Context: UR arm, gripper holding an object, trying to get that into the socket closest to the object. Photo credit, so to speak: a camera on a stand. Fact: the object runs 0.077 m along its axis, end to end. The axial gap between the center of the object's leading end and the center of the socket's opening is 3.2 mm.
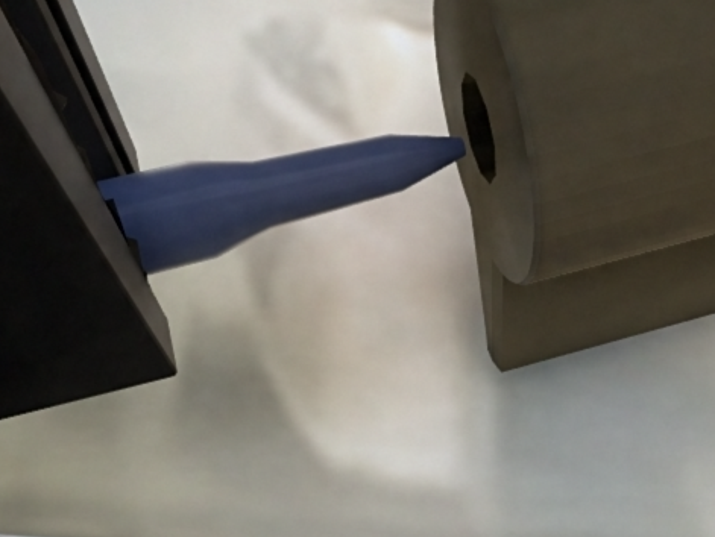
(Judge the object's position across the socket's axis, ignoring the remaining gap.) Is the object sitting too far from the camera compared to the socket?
No
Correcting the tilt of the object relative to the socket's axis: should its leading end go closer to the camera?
yes
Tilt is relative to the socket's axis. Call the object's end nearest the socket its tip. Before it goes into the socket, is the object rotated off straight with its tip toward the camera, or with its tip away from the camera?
It's rotated with its tip away from the camera.
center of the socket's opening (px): [478, 128]
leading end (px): [462, 146]
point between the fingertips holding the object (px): [11, 282]
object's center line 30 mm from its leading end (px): [175, 216]
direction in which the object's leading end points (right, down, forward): [0.96, -0.26, 0.12]
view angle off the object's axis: 77°
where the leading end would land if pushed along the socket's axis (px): [491, 139]
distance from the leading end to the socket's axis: 5.5 mm
